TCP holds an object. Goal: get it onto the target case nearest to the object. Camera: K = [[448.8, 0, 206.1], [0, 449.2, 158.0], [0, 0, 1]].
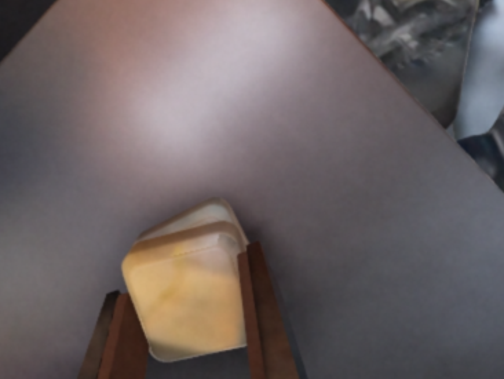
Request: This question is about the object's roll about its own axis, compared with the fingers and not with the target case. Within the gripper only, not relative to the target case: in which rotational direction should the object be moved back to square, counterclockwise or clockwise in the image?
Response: Counterclockwise
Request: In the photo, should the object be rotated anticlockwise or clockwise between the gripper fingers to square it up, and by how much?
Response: It should be rotated 5° anticlockwise between the fingers.
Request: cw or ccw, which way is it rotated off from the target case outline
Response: cw
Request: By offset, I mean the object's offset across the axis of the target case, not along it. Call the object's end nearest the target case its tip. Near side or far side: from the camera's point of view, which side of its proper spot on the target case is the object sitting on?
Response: Far side
